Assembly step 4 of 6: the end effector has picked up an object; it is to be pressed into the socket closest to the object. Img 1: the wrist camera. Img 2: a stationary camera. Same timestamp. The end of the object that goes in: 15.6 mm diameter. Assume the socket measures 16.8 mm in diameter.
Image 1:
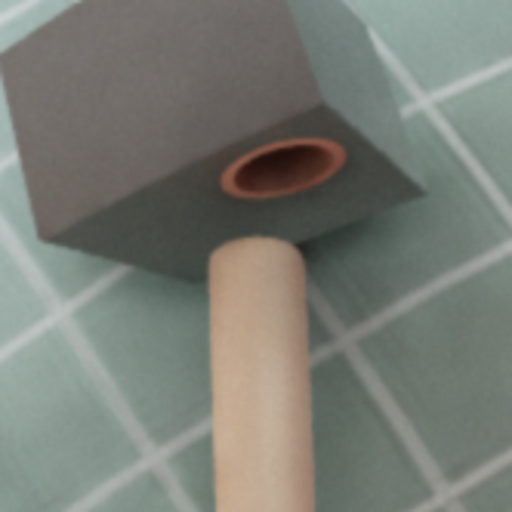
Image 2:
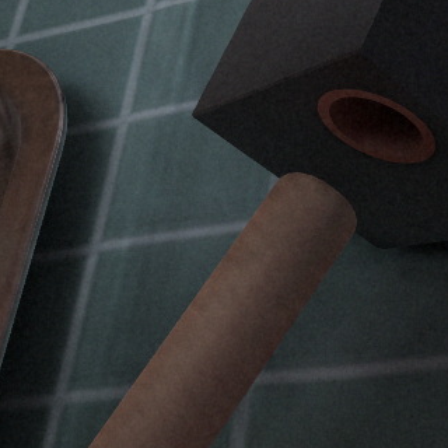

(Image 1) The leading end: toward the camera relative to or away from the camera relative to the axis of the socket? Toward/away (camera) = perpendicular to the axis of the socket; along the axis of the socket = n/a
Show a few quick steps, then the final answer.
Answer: Image 1: leading end at (255, 247), socket at (283, 169)
Image 2: leading end at (325, 192), socket at (375, 127)
Let g be the gap along the axis, d the offset away from image 1's camera, and s the offset to the right in image 1
s ≈ -8.1 mm
In image 1 it looks 11.5 mm out along the axis: 0.91 g + 0.42 d + 0.01 s = 11.5
In image 2 it looks -3.4 mm across the axis (right is positive): 0.64 d + 0.77 s = -3.4
Solving: g = 10.7 mm, d = 4.4 mm
Answer: away

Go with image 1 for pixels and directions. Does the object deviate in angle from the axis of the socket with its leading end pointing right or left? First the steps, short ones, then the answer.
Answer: Leading end at (255, 247)
30 mm back along its center line: (262, 422)
If it were straight, that would be at (302, 416)
The difference has a component of 39.7 px left
At about 6.26 px/mm, that's 39.7 / 6.26 = 6.3 mm
Its tail end leans asin(6.3 / 30) = 12° that way, so its leading end points right
Answer: right

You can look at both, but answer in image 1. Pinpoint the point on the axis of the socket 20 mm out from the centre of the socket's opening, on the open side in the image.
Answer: (316, 277)

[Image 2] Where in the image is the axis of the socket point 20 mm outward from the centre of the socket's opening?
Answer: (331, 230)

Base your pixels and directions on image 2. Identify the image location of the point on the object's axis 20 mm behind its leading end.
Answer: (259, 288)

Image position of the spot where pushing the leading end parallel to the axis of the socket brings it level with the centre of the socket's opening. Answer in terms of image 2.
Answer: (348, 140)

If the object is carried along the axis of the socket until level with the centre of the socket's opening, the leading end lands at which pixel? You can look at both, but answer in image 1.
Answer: (239, 192)

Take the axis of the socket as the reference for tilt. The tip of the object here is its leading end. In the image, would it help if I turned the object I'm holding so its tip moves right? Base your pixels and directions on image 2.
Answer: No

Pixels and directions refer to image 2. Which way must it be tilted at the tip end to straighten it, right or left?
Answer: left
